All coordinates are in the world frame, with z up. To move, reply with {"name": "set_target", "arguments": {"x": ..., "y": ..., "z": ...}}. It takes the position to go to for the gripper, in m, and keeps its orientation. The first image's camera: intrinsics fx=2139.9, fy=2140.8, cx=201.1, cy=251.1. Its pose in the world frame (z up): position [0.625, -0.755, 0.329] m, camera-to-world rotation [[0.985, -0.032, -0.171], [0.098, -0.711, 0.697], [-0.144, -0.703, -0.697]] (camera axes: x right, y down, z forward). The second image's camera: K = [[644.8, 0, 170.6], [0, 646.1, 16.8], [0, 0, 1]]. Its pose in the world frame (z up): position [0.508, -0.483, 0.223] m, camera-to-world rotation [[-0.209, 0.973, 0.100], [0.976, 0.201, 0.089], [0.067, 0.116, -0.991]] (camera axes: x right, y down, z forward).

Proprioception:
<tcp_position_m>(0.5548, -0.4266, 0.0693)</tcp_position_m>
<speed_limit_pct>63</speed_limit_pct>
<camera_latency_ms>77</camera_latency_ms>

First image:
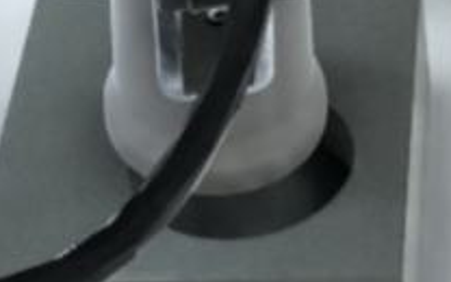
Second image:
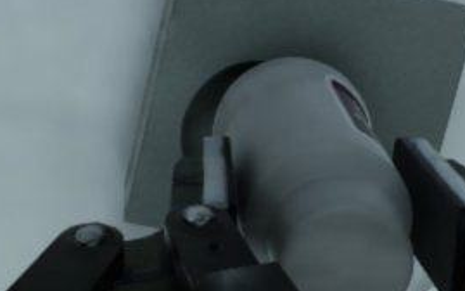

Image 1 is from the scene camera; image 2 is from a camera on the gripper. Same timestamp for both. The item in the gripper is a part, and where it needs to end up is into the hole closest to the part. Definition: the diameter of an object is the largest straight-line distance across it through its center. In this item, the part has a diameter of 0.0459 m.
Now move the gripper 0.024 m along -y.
{"name": "set_target", "arguments": {"x": 0.5548, "y": -0.4506, "z": 0.0693}}
